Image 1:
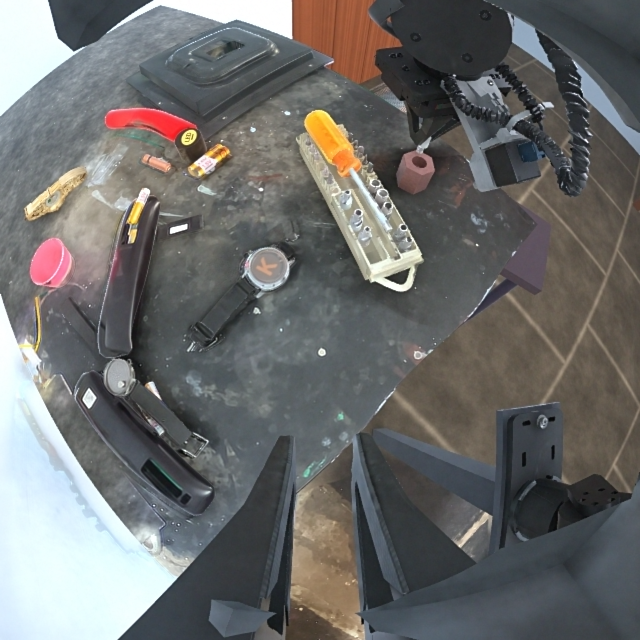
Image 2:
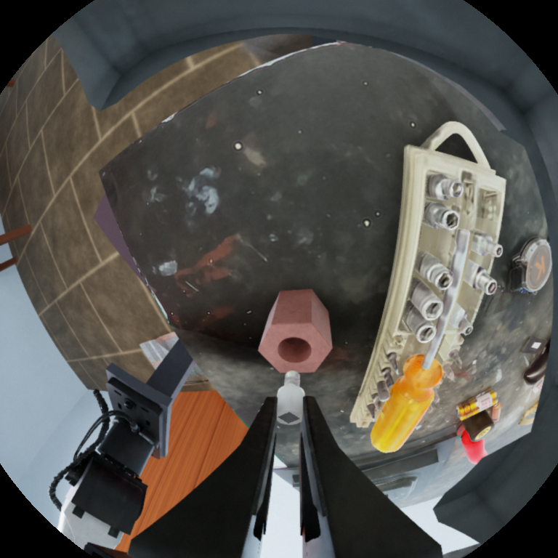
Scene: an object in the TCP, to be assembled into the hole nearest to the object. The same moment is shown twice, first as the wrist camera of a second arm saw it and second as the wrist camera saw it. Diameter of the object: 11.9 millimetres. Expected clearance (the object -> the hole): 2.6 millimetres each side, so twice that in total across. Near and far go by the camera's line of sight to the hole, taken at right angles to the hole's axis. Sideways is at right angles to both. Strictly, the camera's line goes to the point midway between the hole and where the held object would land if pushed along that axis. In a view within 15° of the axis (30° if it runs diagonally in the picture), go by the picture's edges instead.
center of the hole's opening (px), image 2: (294, 350)
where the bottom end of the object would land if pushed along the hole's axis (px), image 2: (294, 359)
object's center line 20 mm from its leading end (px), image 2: (289, 408)
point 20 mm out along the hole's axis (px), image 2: (291, 379)
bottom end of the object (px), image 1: (419, 151)
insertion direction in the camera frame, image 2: [0.12, -0.39, 0.91]
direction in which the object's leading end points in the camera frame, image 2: [0.10, -0.38, 0.92]

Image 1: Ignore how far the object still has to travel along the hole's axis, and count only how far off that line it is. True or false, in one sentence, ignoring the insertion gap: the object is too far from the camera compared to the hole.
True, it is too far from the camera.
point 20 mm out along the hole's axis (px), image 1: (424, 150)
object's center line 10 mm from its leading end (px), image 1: (421, 145)
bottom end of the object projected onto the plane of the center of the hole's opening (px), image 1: (416, 158)
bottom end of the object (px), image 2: (292, 375)
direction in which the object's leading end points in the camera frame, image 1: [-0.02, 0.22, 0.98]
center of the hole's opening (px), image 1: (419, 162)
